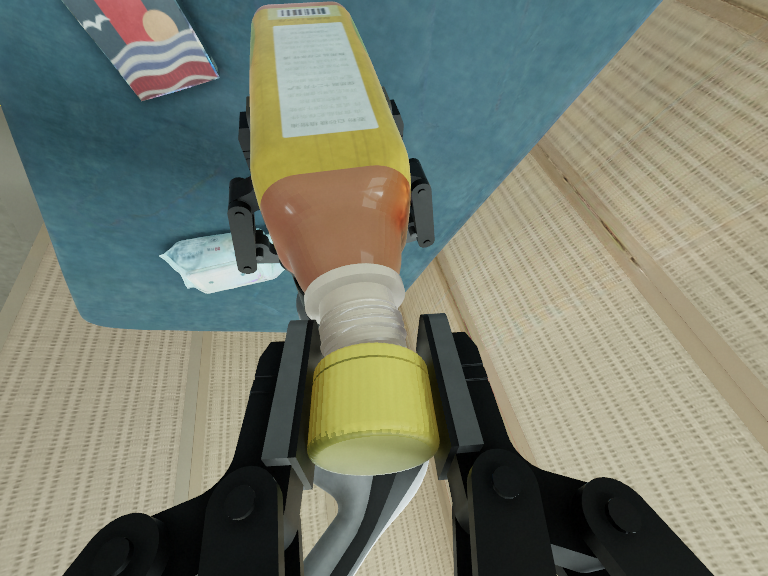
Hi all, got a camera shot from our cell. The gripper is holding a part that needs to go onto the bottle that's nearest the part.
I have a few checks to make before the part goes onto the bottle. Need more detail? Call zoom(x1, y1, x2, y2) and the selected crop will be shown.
zoom(250, 190, 510, 450)
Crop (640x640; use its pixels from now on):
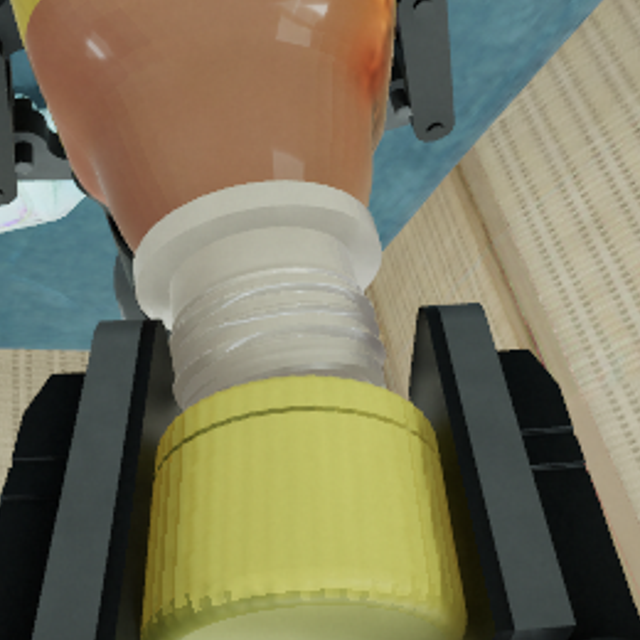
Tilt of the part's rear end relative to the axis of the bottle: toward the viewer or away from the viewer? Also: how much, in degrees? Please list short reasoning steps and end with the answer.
If it were straight, the part would be seen about 72° from end-on
It's seen about 60° from end-on
Its rear end leans 72 - 60 = 12° toward the viewer, so its leading end points away from the viewer
=> Toward, 12°
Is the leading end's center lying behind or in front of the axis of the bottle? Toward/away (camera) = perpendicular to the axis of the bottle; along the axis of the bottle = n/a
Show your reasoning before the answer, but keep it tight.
Leading end at [297, 452], bottle at [287, 409]
Gap along the axis ≈ 7.5 mm
Pushed straight on, it lands at [285, 390]
Its miss has a component of 18.4 px toward the viewer
Scale that way ≈ 3.16 px/mm
Offset = 18.4 / 3.16 = 5.8 mm
=> In front
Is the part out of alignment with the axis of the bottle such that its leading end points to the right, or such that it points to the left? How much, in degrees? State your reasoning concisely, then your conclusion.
Leading end at [297, 452]
10 mm back along its center line: [301, 539]
If it were straight, that would be at [316, 544]
The difference has a component of 13.4 px to the left
At about 9.67 px/mm, that's 13.4 / 9.67 = 1.4 mm
Its rear end leans asin(1.4 / 10) = 8° that way, so its leading end points to the right
=> Right, 8°
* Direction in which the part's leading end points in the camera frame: [-0.07, -0.71, 0.70]
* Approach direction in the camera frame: [-0.22, -0.82, 0.53]
